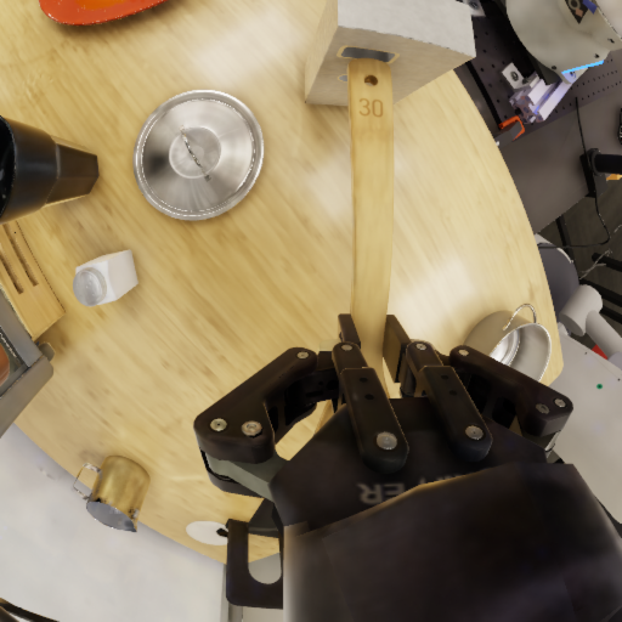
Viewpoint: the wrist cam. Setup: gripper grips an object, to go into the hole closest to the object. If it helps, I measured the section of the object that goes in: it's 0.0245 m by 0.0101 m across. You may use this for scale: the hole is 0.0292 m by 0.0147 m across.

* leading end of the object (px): [368, 60]
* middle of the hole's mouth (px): [367, 54]
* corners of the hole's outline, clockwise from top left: [345, 46], [396, 54], [387, 62], [339, 56]
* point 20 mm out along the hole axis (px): [368, 84]
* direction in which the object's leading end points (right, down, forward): [0.01, -0.98, -0.22]
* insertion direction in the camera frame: [0.00, -0.93, -0.36]
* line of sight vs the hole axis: 64°
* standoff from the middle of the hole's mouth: 2.5 mm
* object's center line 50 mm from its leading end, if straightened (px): [369, 138]
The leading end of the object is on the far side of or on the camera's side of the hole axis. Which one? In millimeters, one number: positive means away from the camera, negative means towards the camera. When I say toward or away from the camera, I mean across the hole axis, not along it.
3.8
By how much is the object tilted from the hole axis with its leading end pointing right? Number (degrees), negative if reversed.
-1
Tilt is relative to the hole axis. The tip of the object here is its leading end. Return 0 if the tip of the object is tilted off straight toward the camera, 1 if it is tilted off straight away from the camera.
1
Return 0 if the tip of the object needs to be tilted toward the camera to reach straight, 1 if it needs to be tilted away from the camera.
0
